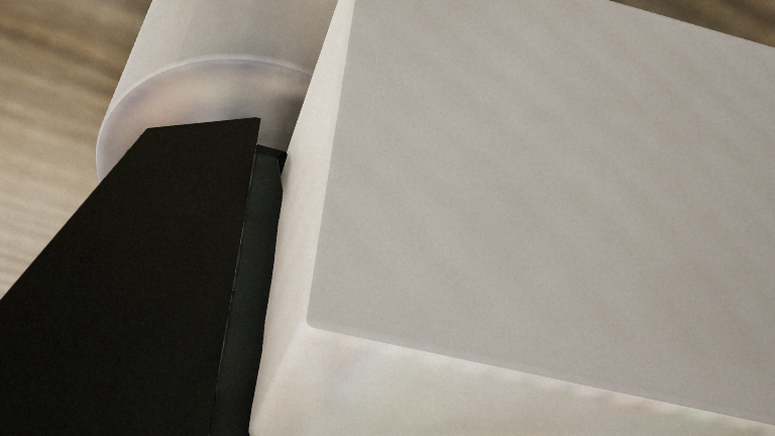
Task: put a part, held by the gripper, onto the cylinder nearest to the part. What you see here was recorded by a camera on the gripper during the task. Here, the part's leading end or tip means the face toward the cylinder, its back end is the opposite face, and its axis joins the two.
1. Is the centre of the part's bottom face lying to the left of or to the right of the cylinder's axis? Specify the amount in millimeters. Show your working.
Leading end at [429, 244], cylinder at [251, 188]
Gap along the axis ≈ 5.3 mm
Pushed straight on, it lands at [429, 204]
Its miss has a component of 179.1 px to the right
Scale that way ≈ 10.69 px/mm
Offset = 179.1 / 10.69 = 16.8 mm
Answer: 16.8 mm right

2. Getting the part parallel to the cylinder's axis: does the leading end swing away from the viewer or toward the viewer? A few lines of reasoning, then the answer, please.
Leading end at [429, 244]
10 mm back along its center line: [423, 341]
If it were straight, that would be at [430, 331]
The difference has a component of 12.3 px away from the viewer
At about 7.74 px/mm, that's 12.3 / 7.74 = 1.6 mm
Its back end leans asin(1.6 / 10) = 9° that way, so its leading end points toward the viewer
Answer: Away

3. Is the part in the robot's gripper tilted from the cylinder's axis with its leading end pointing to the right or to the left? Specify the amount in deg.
2° right
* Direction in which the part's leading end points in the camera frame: [0.08, -0.79, 0.60]
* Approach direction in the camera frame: [0.03, -0.69, 0.72]
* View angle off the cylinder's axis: 43°
